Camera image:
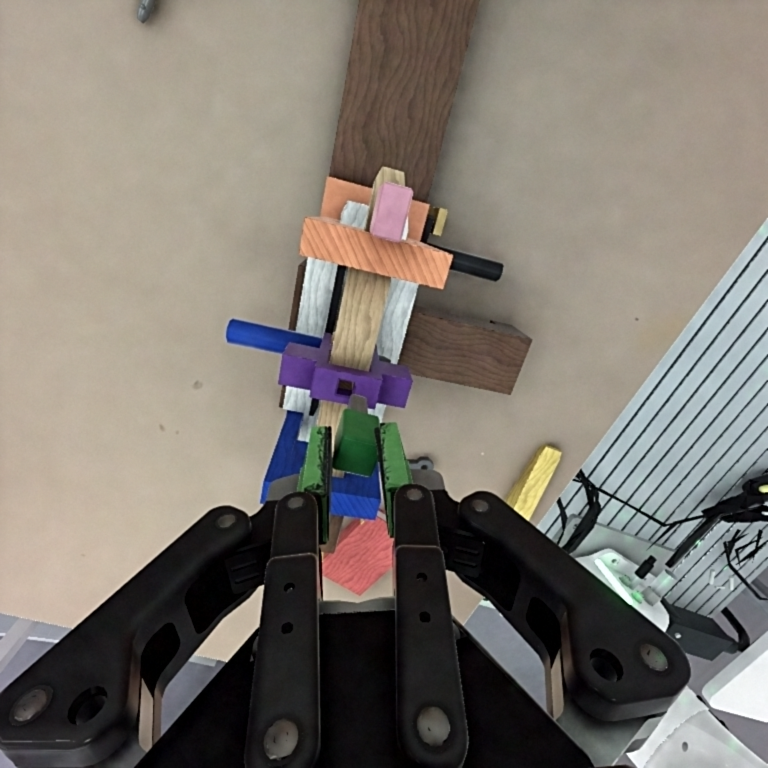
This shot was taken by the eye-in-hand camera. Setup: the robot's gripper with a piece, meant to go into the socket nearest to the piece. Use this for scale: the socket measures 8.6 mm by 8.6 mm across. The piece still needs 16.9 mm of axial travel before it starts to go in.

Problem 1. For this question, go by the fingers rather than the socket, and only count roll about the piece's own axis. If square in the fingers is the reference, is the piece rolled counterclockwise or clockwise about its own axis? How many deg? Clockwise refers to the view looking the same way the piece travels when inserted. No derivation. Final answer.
17° clockwise
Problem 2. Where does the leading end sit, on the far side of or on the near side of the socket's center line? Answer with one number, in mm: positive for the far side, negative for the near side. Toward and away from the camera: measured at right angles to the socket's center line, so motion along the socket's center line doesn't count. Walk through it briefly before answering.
Leading end at (356, 399), socket at (345, 388)
Gap along the axis ≈ 16.9 mm
Pushed straight in, it lands at (356, 385)
Its miss has a component of 3.2 px to the near side
Scale that way ≈ 1.74 px/mm
Offset = 3.2 / 1.74 = 1.8 mm
So: -1.8
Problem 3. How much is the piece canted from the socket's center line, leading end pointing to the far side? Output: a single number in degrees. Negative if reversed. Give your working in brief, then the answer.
Leading end at (356, 399)
50 mm back along its center line: (357, 455)
If it were straight, that would be at (357, 456)
The difference has a component of 0.9 px to the near side
At about 2.28 px/mm, that's 0.9 / 2.28 = 0.4 mm
Its rear end leans asin(0.4 / 50) = 0° that way
So: 0
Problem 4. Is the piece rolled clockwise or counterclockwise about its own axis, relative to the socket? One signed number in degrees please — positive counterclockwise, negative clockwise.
-4
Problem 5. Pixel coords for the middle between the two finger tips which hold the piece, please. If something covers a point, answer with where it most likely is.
(354, 444)
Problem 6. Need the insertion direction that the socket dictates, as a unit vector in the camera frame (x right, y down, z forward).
[-0.06, -0.39, 0.92]
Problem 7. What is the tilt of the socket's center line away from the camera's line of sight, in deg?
24
